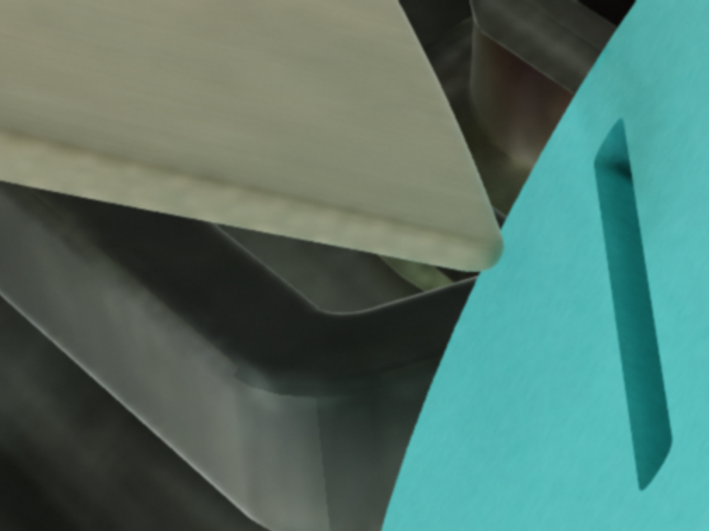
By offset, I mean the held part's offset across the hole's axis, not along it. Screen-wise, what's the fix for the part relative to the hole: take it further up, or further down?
Take it further down on the screen.

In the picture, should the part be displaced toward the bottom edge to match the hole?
Yes

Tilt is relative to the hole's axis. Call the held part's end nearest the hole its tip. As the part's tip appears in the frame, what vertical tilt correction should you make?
Tip tilted down

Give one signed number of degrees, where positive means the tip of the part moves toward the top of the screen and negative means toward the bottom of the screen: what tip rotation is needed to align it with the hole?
-14

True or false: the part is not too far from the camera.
False

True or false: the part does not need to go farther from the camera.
True

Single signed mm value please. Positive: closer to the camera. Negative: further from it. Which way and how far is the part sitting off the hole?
-29
